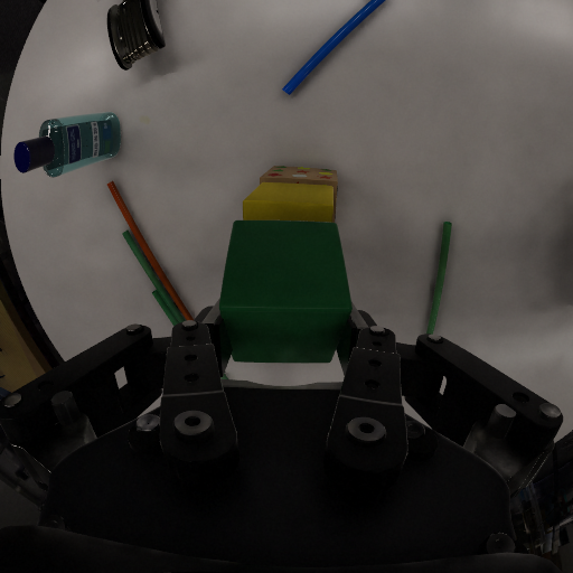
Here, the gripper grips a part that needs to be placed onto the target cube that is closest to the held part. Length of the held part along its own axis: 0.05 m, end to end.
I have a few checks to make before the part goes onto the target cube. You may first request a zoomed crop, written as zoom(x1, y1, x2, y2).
zoom(140, 170, 350, 380)
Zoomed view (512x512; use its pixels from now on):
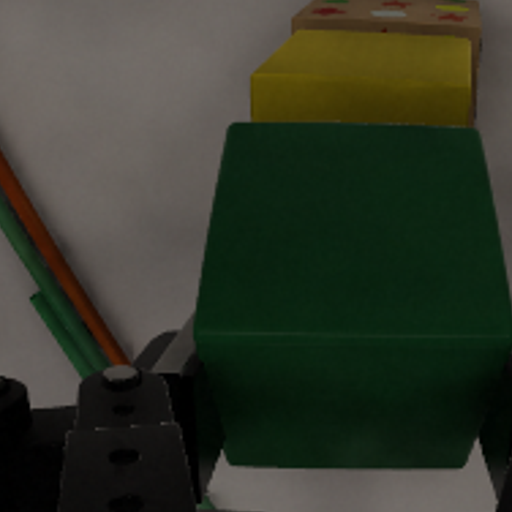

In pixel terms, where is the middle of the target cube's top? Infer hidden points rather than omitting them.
[355, 181]

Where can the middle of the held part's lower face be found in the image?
[350, 206]

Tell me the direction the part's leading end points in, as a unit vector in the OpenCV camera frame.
[-0.01, -0.79, 0.62]

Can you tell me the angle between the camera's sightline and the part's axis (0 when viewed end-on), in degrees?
46

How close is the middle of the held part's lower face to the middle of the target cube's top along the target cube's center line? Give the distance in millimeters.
13 mm

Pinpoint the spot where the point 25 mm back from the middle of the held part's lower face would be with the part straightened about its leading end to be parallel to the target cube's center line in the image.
[330, 264]

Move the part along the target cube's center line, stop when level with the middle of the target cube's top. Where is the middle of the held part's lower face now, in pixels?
[358, 182]

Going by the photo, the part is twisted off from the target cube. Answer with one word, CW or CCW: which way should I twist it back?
CCW

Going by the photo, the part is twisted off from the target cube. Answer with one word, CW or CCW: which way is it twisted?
CW

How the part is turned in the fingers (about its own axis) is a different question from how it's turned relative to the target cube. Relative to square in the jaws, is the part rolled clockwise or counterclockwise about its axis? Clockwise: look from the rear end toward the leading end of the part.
Clockwise

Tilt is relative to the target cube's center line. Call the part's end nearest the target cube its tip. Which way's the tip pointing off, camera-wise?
Toward the camera.

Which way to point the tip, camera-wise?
Away from the camera.

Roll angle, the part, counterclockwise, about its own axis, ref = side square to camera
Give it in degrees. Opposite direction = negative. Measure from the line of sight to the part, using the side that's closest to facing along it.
-2

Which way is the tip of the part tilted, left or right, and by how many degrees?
Left, 14 degrees

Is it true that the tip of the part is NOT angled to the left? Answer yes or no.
no

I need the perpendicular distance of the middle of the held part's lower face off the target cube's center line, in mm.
1
